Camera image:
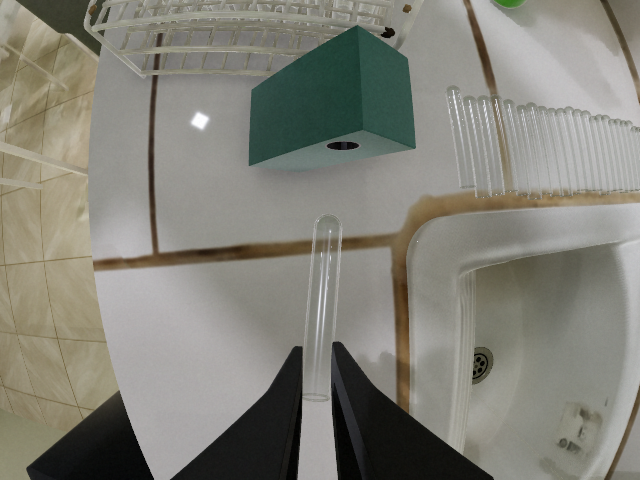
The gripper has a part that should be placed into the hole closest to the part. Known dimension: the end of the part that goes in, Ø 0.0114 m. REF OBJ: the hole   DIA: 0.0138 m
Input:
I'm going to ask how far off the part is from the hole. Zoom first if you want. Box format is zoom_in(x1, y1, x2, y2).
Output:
zoom_in(200, 100, 470, 370)
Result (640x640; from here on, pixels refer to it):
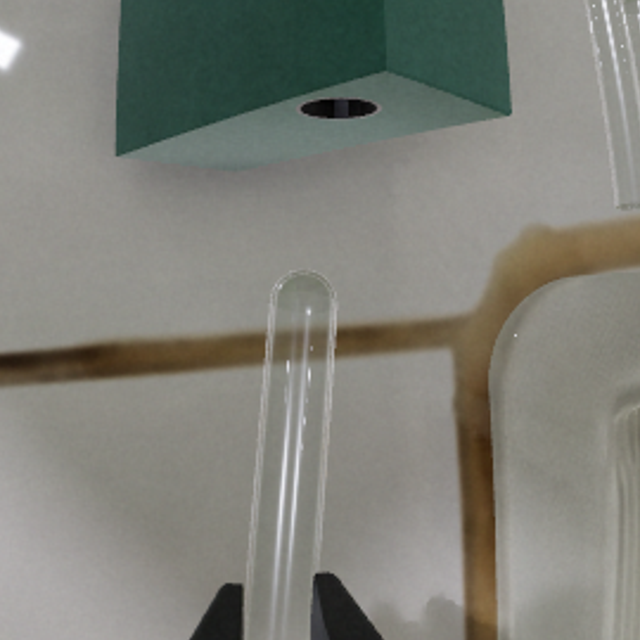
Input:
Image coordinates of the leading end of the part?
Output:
(305, 271)
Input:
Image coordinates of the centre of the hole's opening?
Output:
(338, 108)
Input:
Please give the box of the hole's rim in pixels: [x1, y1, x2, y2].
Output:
[300, 98, 377, 118]
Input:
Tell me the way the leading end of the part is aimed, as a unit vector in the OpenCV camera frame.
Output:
[0.08, -0.96, 0.28]
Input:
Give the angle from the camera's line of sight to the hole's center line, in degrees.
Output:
75 deg
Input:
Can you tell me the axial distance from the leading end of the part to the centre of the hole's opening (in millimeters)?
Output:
29 mm
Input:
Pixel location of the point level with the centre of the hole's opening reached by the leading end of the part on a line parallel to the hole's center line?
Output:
(304, 106)
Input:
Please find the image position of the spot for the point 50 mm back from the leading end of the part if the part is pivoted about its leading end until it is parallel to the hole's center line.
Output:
(307, 554)
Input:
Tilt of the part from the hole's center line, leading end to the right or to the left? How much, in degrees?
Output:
Right, 4 deg
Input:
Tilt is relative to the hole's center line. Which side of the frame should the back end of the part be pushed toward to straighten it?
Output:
Right
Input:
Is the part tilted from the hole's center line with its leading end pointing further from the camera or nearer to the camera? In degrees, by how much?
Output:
Further, 18 deg
